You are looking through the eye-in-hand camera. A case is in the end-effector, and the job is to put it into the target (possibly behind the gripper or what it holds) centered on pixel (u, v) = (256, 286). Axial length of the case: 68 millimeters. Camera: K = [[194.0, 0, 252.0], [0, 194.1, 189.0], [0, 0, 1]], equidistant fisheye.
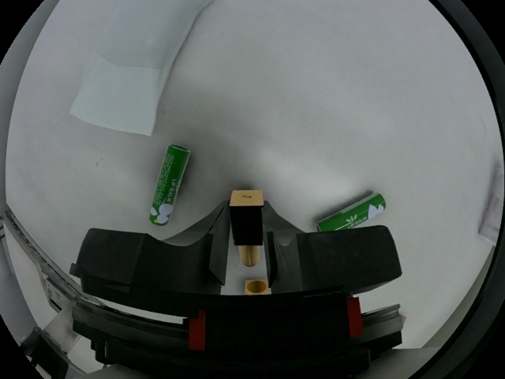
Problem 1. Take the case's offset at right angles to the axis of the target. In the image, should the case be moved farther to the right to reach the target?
Yes

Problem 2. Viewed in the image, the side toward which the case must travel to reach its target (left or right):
Right

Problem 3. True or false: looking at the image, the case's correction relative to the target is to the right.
True

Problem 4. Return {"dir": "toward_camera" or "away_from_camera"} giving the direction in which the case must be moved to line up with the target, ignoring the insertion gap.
{"dir": "toward_camera"}

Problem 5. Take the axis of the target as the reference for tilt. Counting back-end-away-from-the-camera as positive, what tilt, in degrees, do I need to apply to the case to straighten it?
15 degrees

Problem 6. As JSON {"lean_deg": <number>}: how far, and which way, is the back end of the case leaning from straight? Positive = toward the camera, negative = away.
{"lean_deg": 15}

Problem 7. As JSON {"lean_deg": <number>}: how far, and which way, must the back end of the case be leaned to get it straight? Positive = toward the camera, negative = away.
{"lean_deg": -15}
